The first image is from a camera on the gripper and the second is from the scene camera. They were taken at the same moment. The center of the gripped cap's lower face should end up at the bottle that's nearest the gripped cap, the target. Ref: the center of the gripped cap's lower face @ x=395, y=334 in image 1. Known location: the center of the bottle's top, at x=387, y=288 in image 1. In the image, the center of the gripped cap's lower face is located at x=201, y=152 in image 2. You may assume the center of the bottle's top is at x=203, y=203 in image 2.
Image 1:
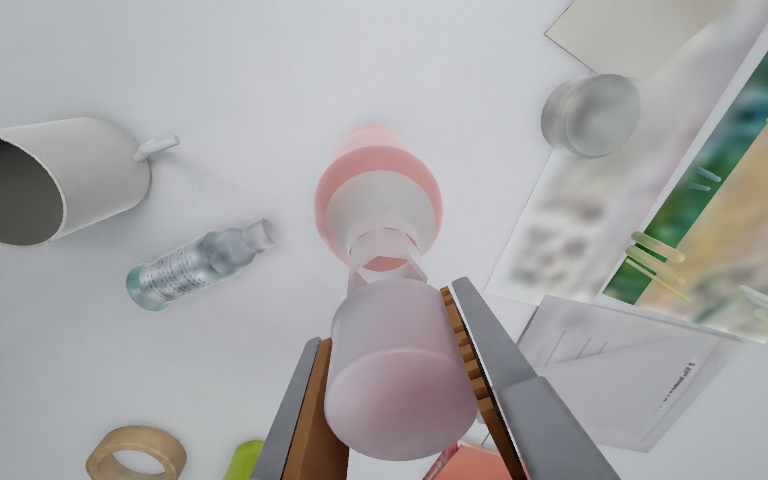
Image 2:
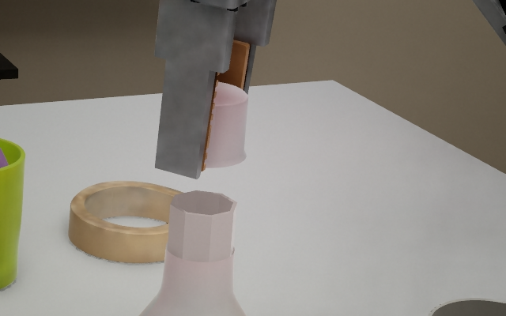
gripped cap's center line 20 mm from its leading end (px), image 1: x=402, y=401
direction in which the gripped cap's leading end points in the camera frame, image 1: [-0.03, -0.40, 0.92]
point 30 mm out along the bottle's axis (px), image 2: x=209, y=123
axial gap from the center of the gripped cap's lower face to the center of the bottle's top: 0.0190 m
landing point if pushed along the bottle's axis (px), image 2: x=198, y=202
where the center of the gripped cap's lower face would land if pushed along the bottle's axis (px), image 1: x=390, y=293
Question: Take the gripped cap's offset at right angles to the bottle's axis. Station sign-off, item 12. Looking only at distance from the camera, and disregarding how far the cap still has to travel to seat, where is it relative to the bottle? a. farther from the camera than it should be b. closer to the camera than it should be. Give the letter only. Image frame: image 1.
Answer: a
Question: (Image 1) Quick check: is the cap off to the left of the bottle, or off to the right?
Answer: It's off to the right.
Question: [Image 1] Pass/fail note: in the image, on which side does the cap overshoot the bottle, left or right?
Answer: Right
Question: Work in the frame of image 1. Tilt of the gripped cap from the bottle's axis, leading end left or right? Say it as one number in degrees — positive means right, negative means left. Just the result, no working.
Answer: 1
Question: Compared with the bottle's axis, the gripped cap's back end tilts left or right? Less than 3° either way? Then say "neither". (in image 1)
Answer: neither
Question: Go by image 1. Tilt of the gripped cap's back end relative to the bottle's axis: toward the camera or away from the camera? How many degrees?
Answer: 0°
